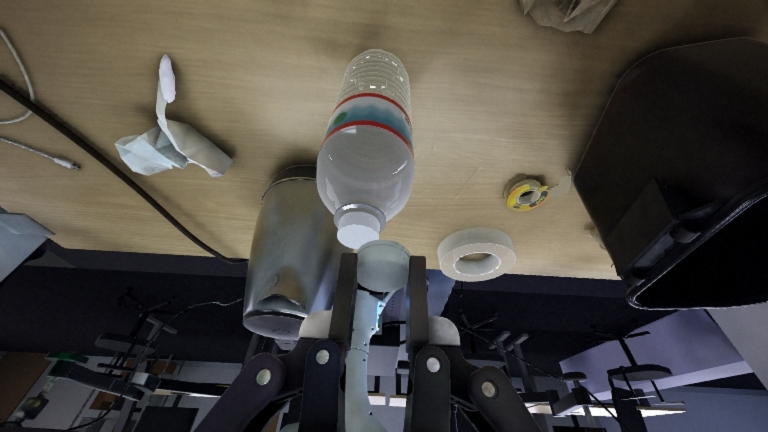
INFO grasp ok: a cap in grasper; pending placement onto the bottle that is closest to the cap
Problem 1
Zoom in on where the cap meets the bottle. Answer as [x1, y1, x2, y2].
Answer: [280, 150, 460, 330]
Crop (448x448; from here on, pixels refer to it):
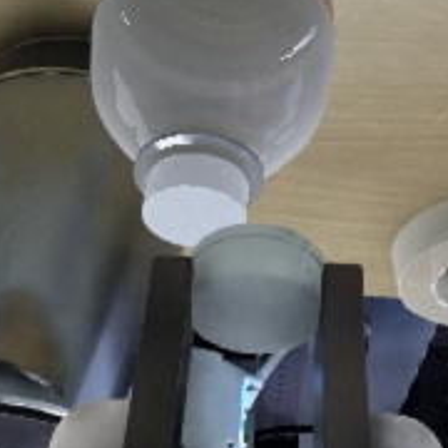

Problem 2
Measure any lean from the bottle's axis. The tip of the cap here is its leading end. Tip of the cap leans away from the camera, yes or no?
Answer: Yes
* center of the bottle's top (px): [194, 218]
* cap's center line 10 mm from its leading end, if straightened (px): [255, 314]

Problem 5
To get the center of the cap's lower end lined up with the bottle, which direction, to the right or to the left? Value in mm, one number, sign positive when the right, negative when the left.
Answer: -13.9
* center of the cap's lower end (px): [257, 269]

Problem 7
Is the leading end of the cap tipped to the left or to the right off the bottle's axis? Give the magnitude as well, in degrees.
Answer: 1.1 degrees right
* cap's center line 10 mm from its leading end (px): [254, 310]
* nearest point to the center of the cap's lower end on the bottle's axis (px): [188, 262]
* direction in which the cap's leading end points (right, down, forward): [0.04, -0.66, 0.75]
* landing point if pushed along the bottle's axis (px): [259, 226]

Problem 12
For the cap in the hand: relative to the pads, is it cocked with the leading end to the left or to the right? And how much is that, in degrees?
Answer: 0.0 degrees
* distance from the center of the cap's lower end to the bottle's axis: 13.9 mm
